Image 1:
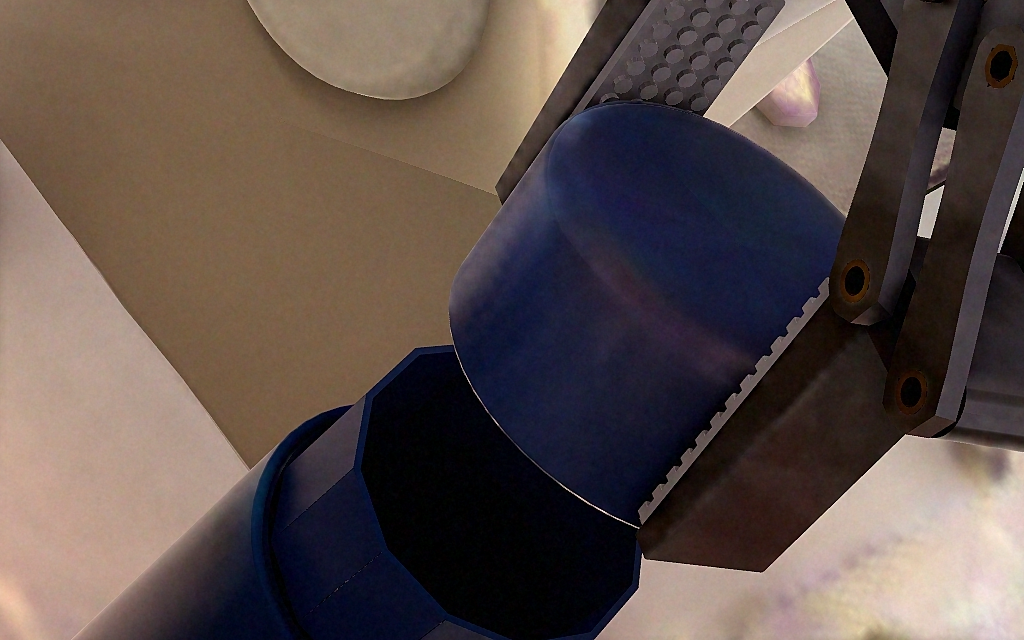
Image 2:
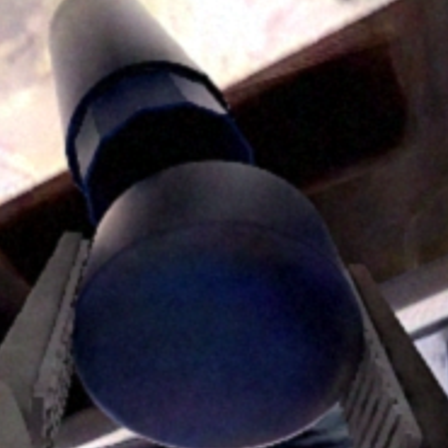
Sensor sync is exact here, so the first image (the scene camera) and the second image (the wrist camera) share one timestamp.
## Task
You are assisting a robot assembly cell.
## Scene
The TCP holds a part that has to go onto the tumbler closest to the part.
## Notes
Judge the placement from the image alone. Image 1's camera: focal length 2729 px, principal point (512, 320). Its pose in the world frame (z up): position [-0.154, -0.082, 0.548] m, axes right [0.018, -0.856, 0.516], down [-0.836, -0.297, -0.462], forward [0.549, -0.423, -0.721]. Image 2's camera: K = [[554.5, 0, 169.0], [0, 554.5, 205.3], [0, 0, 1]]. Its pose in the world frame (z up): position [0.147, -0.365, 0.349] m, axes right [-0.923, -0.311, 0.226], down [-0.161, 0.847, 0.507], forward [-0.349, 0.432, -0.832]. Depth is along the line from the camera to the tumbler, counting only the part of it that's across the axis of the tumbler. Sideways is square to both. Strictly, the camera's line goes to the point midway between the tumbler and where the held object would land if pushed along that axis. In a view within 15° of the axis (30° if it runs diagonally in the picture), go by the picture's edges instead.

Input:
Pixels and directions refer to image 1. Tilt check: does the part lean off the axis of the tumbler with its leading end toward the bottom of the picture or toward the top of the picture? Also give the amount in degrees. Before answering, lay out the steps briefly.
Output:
Leading end at (625, 386)
30 mm back along its center line: (724, 259)
If it were straight, that would be at (731, 299)
The difference has a component of 36.2 px toward the top of the picture
At about 6.46 px/mm, that's 36.2 / 6.46 = 5.6 mm
Its rear end leans asin(5.6 / 30) = 11° that way, so its leading end points toward the bottom of the picture
So: 11 deg down
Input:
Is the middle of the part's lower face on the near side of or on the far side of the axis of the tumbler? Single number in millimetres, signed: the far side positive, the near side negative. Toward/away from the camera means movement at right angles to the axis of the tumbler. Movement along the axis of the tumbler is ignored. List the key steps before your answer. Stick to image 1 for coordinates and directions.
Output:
Image 1: leading end at (625, 386), tumbler at (504, 492)
Image 2: leading end at (210, 270), tumbler at (171, 185)
Let g be the gap along the axis, d the offset away from image 1's camera, and s the offset downward in image 1
s ≈ -0.9 mm
In image 1 it looks 26.0 mm out along the axis: 0.66 g + 0.75 d = 26.0
In image 2 it looks 25.8 mm out along the axis: 0.53 g - 0.84 d - 0.11 s = 25.8
Solving: g = 43.2 mm, d = -3.3 mm
So: -3.3
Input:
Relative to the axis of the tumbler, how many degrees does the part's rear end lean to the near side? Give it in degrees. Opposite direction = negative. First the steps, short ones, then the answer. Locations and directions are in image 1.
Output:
If it were straight, the part would be seen about 45° from end-on
It's seen about 57° from end-on
Its rear end leans 57 - 45 = 12° to the far side, so its leading end points to the near side
So: -12
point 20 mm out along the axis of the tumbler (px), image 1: (565, 442)
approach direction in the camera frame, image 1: [-0.52, 0.46, 0.72]
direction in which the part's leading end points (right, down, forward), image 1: [-0.49, 0.67, 0.56]
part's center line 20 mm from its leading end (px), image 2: (213, 316)
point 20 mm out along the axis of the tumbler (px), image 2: (186, 216)
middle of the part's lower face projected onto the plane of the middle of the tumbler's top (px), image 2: (174, 193)
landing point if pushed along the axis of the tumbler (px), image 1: (489, 497)
